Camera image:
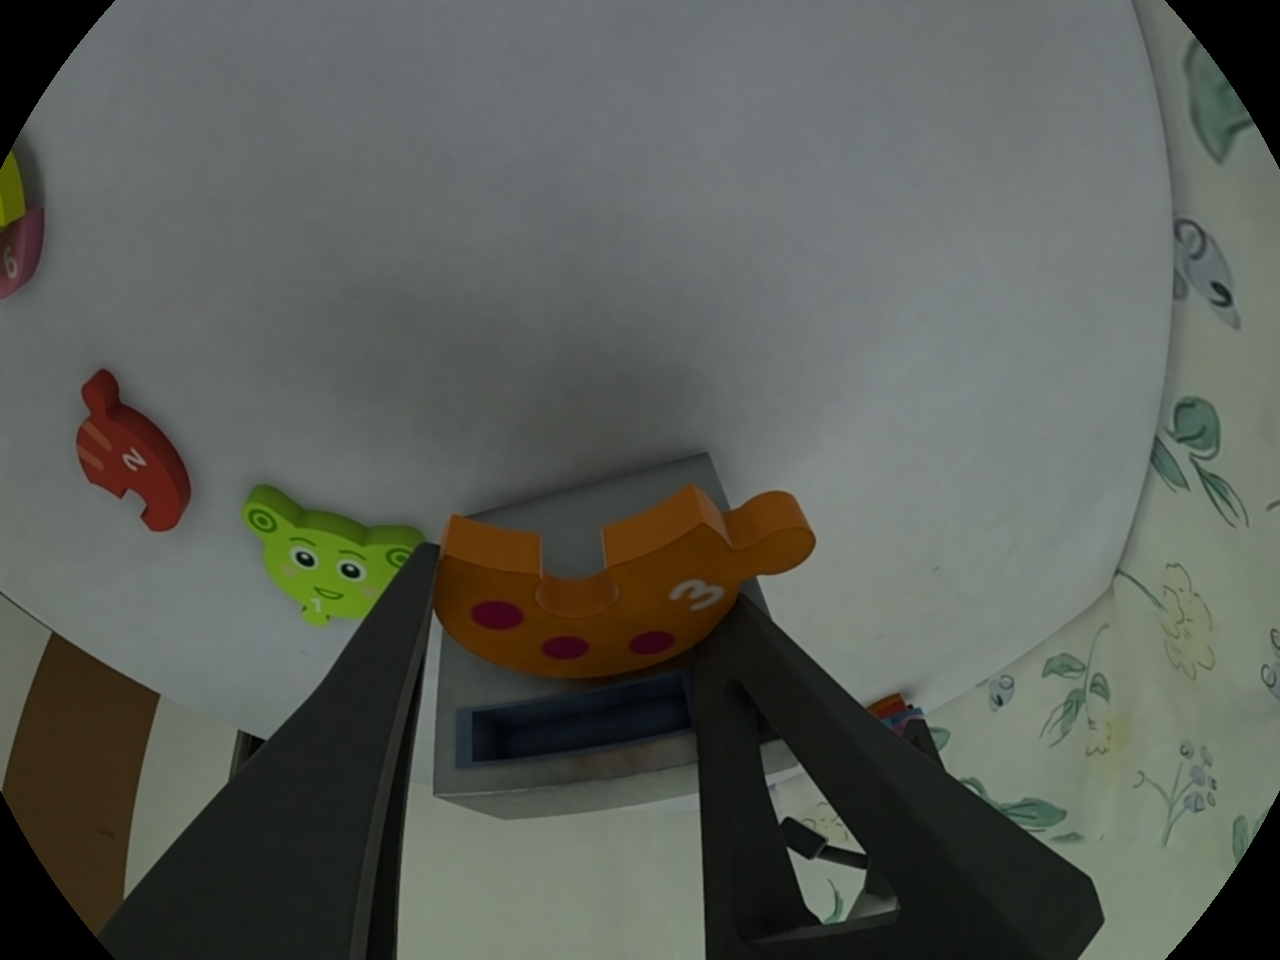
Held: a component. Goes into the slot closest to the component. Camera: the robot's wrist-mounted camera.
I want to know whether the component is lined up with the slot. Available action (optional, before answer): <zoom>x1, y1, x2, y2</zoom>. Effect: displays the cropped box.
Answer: <zoom>390, 370, 860, 840</zoom>
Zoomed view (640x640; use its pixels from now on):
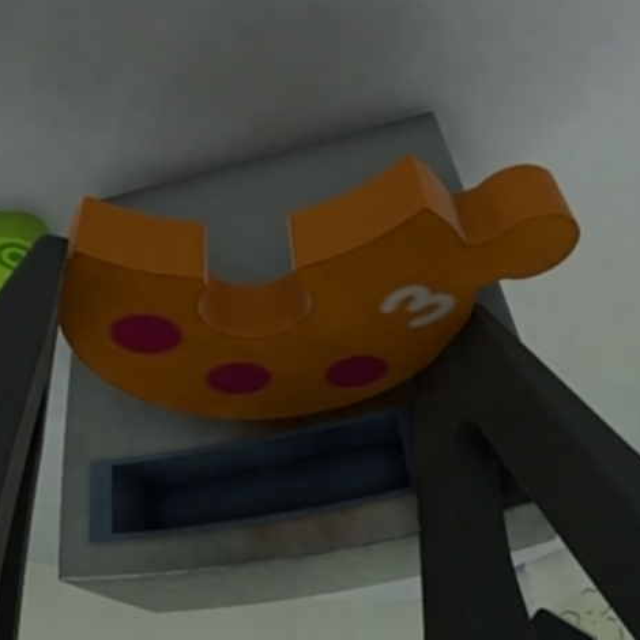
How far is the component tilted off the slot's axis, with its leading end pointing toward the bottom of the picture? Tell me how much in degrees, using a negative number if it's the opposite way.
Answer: 1
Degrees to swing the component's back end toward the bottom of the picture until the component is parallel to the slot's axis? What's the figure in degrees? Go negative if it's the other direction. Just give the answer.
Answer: 1
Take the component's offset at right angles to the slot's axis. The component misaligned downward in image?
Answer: No
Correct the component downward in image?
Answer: Yes
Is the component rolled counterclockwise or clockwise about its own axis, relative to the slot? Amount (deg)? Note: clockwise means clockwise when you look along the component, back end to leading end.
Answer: 0°
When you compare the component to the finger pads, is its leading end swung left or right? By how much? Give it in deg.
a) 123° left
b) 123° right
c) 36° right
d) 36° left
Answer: c
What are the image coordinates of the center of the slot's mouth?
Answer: (249, 480)
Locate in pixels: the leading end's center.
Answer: (320, 387)
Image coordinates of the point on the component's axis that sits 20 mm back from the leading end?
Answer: (278, 319)
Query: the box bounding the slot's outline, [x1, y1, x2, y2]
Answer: [111, 412, 411, 534]
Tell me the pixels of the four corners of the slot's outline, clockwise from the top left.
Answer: (111, 465), (395, 412), (411, 486), (111, 534)
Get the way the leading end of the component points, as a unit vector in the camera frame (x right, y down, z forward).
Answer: [0.24, 0.70, 0.67]
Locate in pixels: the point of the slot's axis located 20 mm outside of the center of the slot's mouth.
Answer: (196, 430)
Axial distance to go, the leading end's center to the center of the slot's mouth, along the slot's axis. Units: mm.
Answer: 2 mm
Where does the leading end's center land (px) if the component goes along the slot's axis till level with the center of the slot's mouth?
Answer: (323, 393)
